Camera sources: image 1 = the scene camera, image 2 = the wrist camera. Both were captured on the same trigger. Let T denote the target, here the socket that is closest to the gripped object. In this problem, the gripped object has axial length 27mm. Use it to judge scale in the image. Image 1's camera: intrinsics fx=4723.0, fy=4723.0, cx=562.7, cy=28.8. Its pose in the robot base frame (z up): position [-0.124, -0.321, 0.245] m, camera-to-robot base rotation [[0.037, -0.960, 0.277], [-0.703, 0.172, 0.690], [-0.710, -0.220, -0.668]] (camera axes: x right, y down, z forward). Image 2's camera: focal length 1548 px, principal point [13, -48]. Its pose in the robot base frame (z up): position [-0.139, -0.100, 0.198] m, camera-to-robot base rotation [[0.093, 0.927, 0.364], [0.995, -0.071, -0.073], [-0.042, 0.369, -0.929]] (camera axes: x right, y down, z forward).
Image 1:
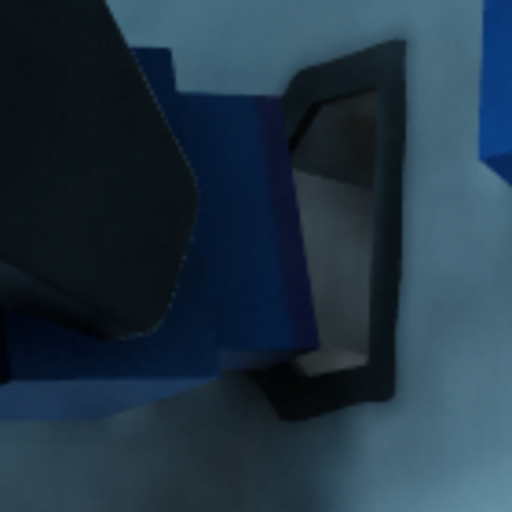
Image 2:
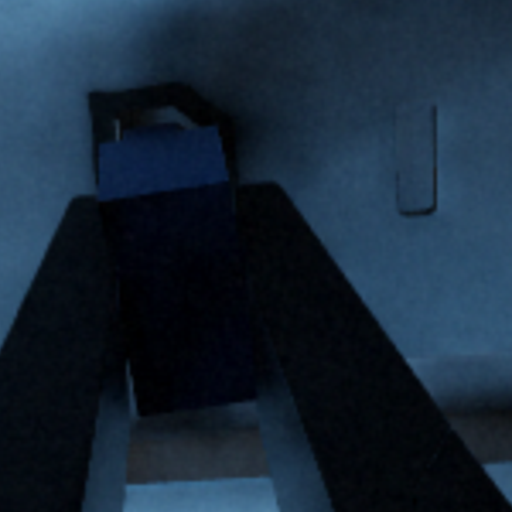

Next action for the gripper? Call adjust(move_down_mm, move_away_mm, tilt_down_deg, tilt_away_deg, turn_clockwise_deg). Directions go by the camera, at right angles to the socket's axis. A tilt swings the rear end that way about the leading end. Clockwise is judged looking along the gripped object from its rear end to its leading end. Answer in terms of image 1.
adjust(-1.0, 0.0, -10, 3, 0)
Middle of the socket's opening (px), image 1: [320, 234]
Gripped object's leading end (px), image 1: [261, 236]
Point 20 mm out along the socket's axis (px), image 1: [79, 173]
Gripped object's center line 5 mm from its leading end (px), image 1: [201, 235]
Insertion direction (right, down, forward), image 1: [0.71, 0.22, 0.67]
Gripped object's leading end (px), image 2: [171, 197]
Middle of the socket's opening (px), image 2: [166, 183]
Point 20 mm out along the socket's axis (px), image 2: [177, 286]
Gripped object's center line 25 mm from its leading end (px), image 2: [181, 293]
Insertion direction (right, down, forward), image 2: [0.04, -0.37, 0.93]
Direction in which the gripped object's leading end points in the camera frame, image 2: [0.06, -0.19, 0.98]
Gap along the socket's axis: 4.7 mm
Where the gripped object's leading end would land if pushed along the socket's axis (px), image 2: [169, 175]
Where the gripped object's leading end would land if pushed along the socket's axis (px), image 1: [316, 250]
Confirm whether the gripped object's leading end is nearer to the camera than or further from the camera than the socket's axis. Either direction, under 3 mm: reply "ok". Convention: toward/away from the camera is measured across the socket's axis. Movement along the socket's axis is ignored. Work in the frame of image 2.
ok
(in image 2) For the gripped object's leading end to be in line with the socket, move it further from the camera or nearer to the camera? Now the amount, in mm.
Further, 1.0 mm
